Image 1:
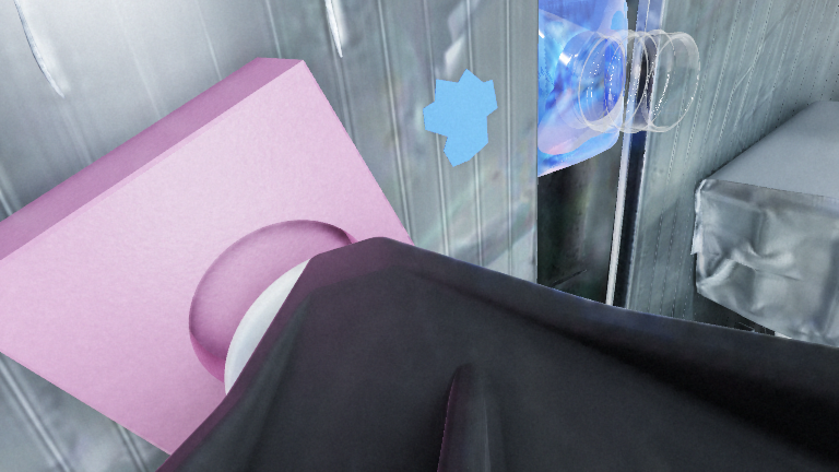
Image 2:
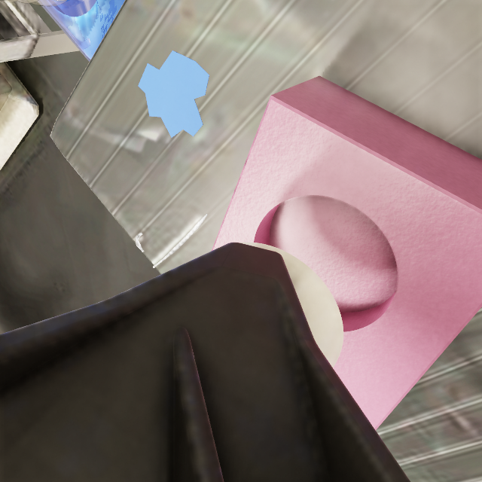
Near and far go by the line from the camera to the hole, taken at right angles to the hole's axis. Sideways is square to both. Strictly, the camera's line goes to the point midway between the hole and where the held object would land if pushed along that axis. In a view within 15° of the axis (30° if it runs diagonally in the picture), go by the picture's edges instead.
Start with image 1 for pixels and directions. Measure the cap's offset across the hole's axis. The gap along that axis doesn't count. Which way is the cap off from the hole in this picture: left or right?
right
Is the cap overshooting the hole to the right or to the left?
right
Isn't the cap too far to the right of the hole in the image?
Yes
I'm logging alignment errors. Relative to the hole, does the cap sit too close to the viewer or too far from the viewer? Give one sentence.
It sits too close to the viewer.
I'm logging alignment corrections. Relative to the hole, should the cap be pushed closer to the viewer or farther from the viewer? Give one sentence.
It should be pushed farther from the viewer.
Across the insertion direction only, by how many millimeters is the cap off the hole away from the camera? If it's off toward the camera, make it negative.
-3.7 mm
